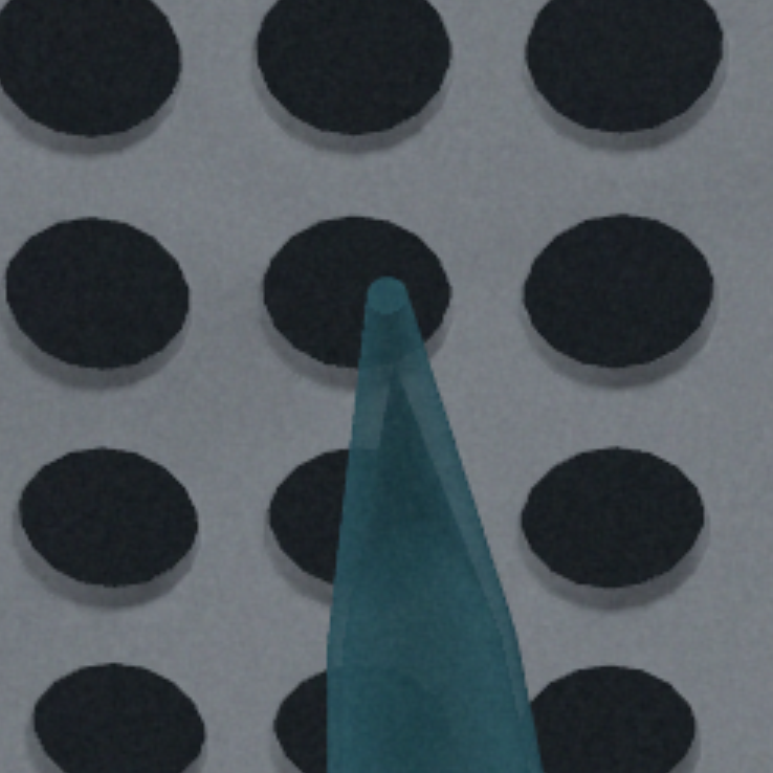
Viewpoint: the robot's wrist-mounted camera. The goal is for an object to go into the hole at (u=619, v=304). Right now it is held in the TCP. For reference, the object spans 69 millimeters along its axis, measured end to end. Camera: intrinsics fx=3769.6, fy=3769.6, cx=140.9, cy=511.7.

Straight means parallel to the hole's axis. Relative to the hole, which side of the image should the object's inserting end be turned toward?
Right

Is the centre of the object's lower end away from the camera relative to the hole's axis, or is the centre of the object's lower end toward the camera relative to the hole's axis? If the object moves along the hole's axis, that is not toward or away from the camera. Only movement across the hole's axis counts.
Toward

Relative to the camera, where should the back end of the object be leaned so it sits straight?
Away from the camera

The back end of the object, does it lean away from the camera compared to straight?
No
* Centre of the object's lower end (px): (387, 295)
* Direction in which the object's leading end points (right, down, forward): [0.02, -0.42, 0.91]
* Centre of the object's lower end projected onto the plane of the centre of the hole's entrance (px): (387, 278)
